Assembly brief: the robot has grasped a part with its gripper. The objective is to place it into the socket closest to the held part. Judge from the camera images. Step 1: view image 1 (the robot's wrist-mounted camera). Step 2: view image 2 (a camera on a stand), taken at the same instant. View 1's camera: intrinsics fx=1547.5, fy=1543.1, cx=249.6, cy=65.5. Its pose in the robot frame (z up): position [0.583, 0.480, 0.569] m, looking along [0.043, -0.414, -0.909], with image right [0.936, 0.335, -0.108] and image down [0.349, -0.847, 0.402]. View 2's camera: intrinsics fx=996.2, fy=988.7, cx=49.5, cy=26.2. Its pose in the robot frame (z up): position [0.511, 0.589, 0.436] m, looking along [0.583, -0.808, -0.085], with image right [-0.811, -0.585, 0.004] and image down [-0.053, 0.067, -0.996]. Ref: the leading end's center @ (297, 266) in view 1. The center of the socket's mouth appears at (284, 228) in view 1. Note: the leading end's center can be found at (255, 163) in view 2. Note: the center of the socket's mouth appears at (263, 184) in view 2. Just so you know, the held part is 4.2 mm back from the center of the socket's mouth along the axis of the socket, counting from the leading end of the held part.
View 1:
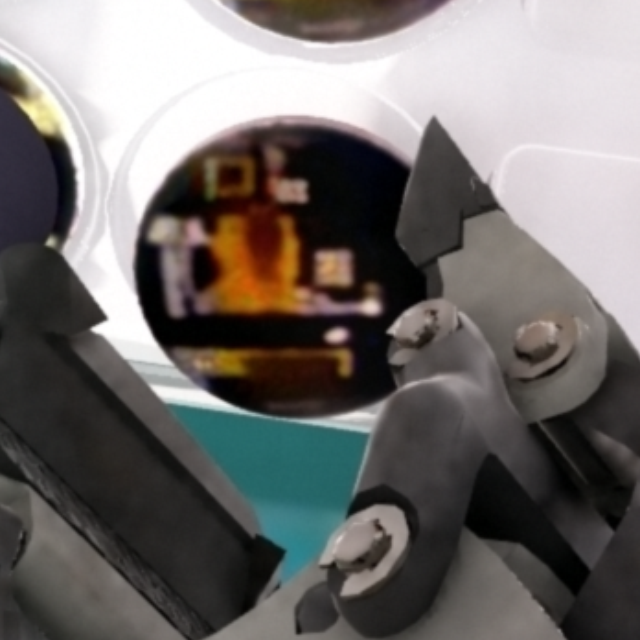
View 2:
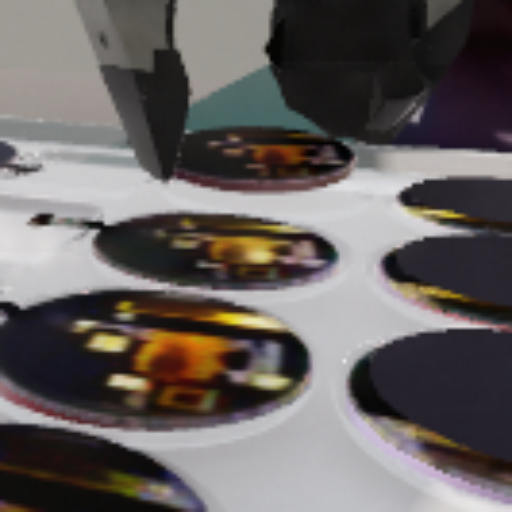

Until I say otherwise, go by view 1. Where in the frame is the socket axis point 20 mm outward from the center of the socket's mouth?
(270, 304)
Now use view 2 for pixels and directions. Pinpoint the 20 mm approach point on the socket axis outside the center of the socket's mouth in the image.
(265, 101)
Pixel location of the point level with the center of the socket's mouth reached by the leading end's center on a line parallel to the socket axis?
(255, 180)
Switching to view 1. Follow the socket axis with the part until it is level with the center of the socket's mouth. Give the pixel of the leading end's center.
(299, 251)
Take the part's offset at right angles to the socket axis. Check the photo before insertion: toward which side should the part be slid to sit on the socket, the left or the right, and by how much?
The left, 2.7 mm
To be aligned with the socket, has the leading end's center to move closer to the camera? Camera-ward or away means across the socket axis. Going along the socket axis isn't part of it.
Yes
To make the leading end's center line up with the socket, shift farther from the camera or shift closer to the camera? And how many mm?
Closer, 3.3 mm
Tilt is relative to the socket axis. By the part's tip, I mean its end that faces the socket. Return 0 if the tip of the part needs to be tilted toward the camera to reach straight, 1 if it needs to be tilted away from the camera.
0
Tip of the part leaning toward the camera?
No
